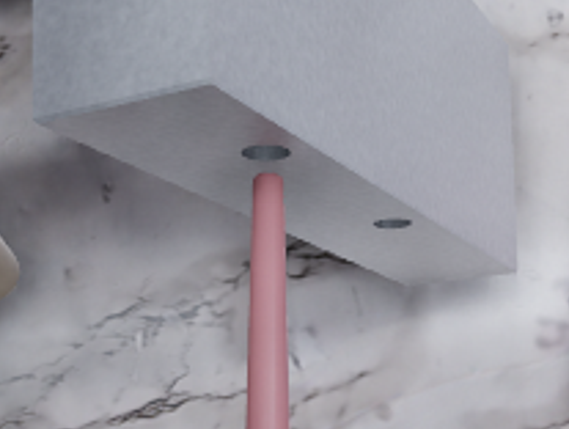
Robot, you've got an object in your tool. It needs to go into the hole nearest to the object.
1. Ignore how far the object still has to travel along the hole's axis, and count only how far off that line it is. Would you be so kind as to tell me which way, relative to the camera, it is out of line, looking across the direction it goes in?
Away from the camera
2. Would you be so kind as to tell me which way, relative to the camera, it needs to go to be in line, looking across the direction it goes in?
Toward the camera
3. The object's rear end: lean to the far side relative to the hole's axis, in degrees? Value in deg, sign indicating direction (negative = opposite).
-5
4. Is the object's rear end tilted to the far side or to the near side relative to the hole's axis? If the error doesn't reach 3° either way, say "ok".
near side
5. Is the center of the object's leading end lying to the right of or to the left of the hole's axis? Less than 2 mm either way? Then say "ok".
ok
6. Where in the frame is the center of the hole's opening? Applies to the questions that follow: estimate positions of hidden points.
[265, 153]
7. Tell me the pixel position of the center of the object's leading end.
[268, 176]
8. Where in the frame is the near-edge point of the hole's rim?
[265, 144]
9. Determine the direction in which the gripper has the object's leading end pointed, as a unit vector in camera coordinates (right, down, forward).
[-0.01, -0.98, 0.18]
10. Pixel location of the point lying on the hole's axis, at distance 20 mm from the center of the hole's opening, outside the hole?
[268, 289]
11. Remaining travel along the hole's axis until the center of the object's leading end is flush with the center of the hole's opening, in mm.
1.5 mm
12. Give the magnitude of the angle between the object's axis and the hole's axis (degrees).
5
